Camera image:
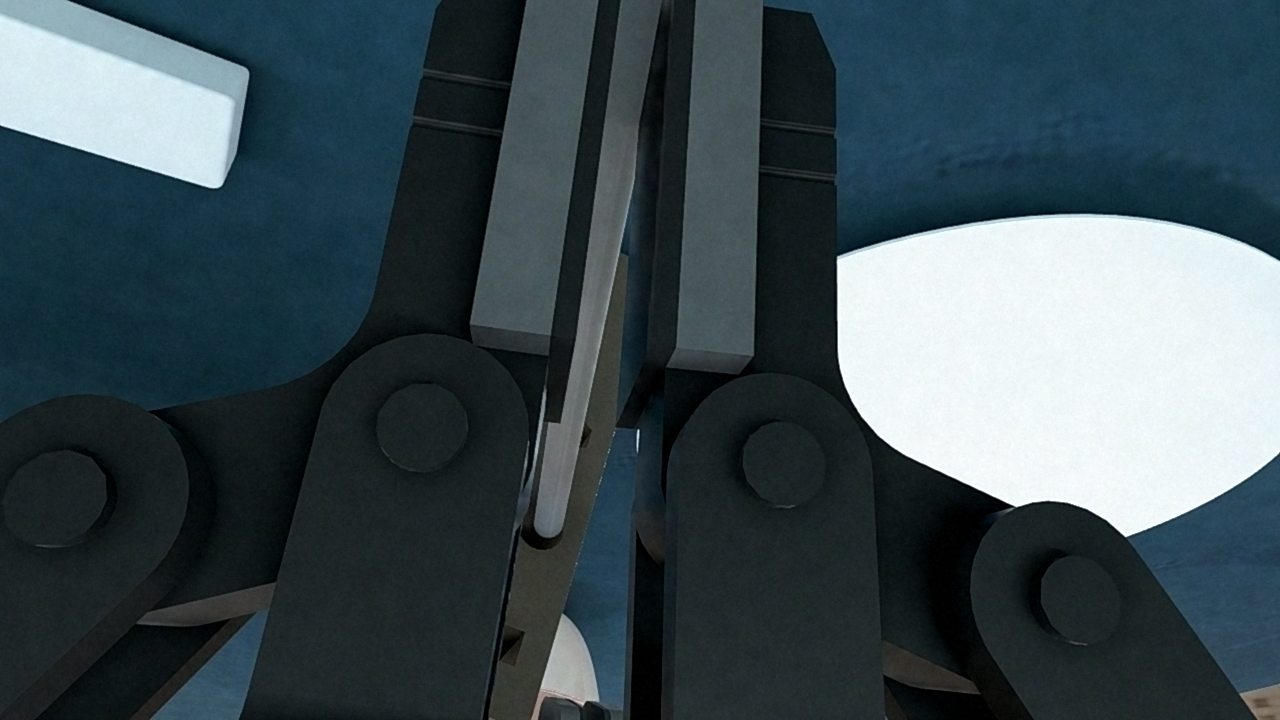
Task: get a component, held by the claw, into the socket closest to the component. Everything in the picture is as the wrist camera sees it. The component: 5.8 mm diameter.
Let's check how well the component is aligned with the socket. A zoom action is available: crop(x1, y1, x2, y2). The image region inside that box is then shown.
crop(480, 410, 650, 580)
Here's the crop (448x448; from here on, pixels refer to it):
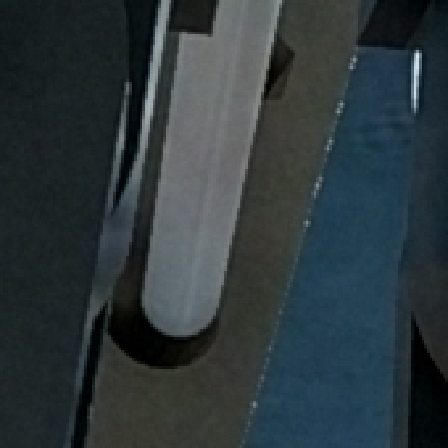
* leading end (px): (179, 304)
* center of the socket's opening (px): (160, 310)
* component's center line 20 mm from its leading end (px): (198, 199)
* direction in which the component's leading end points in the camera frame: [-0.15, 0.53, 0.83]
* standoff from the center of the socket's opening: 2.4 mm
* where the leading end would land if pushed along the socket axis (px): (170, 316)
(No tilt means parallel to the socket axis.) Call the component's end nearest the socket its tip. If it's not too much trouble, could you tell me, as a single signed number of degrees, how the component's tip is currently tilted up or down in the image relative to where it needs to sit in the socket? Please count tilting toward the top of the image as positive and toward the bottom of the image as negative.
+4°
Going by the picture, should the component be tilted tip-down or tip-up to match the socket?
tip-down
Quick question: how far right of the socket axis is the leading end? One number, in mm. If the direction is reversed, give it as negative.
0.9
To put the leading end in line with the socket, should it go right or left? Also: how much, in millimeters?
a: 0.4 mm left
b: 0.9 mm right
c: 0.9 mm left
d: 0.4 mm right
c
